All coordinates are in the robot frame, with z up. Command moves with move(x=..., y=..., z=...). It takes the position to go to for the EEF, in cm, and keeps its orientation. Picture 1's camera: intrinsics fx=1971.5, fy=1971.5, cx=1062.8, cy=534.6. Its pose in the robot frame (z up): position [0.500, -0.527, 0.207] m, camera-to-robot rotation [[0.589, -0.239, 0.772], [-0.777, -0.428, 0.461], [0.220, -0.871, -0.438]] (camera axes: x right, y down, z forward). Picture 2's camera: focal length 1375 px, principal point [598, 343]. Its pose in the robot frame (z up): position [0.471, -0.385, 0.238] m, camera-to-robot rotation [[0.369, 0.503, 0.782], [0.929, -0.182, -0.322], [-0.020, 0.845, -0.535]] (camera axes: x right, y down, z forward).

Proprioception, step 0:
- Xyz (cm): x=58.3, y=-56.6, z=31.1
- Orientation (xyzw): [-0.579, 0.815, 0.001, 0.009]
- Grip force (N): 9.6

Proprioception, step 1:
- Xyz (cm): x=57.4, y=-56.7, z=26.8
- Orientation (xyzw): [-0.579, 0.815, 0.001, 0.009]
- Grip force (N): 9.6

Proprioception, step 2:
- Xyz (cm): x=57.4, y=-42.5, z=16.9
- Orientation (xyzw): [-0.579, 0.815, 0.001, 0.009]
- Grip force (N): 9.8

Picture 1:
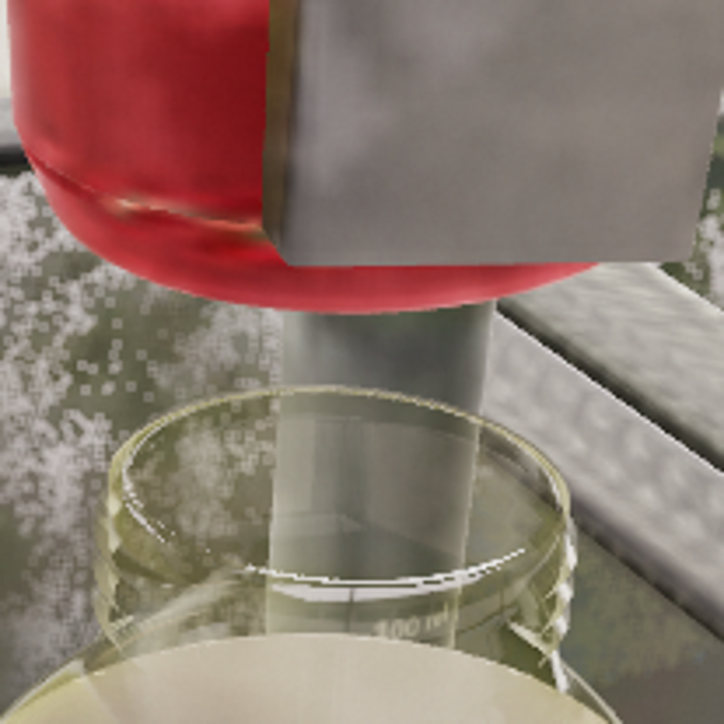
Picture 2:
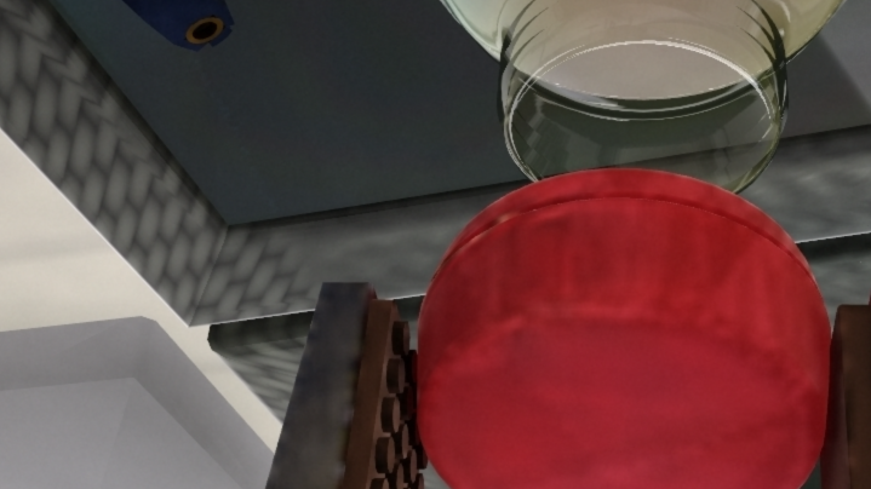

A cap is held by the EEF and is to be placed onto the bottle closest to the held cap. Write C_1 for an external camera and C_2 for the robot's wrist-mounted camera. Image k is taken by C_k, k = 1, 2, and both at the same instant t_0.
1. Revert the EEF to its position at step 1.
move(x=57.4, y=-56.7, z=26.8)
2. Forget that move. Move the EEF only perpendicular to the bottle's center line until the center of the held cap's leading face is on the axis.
move(x=57.4, y=-42.3, z=16.9)
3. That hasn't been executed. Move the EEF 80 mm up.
move(x=57.4, y=-42.5, z=24.9)
